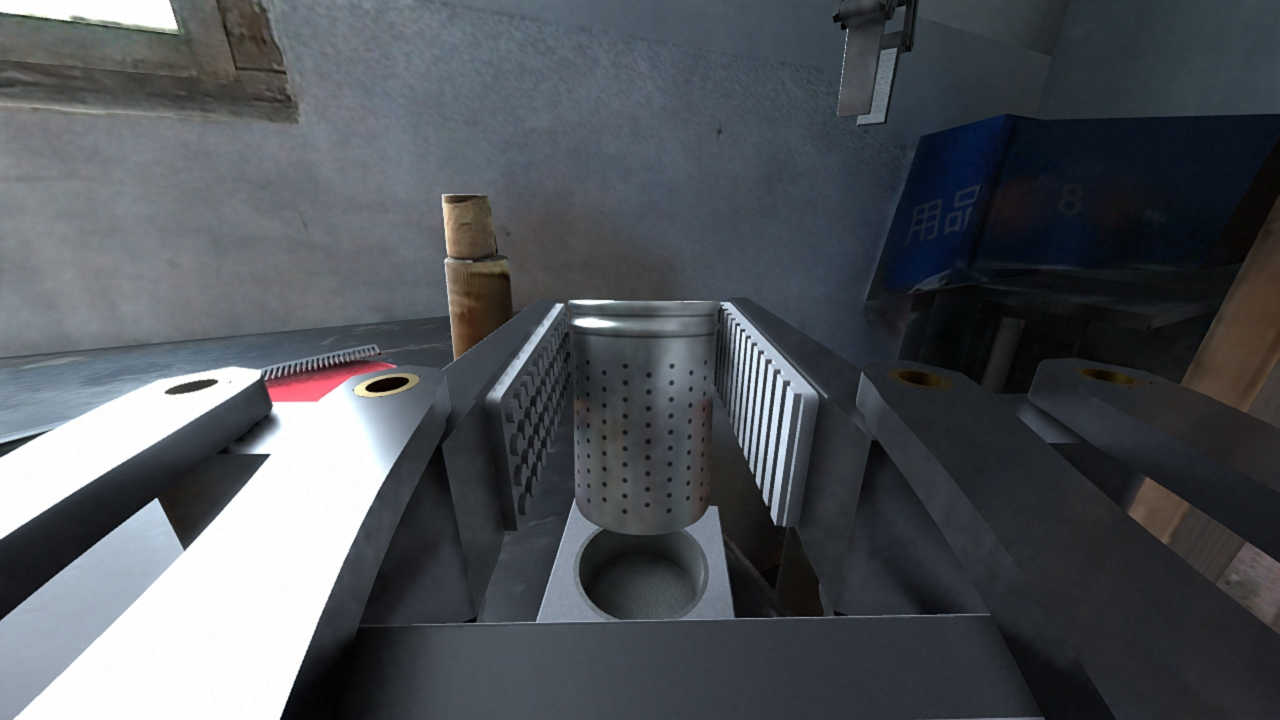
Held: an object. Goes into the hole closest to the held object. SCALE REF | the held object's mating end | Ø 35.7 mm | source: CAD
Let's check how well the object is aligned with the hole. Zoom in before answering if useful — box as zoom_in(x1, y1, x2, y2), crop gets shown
zoom_in(300, 50, 970, 720)
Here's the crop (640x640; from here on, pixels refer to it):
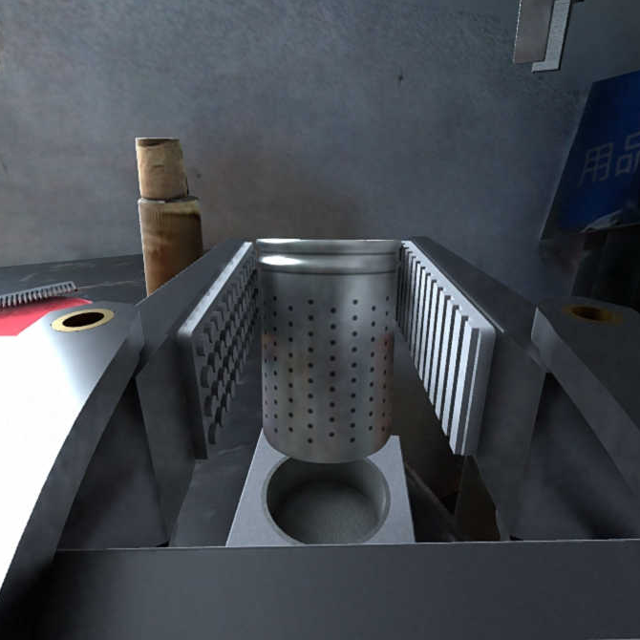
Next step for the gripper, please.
Swing the object's rear end 14 degrees closer to the camera, pivoting on its bottom. Shift the object 13.2 mm farther from the camera. Then guide it straight in.
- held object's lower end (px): (326, 431)
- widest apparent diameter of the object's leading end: 126 px
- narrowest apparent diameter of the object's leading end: 61 px
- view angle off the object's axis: 63 degrees
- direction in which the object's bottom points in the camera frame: [-0.01, 0.99, 0.14]
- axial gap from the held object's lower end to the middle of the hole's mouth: 37.0 mm
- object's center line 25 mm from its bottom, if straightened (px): (328, 354)
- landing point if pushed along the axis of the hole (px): (325, 525)
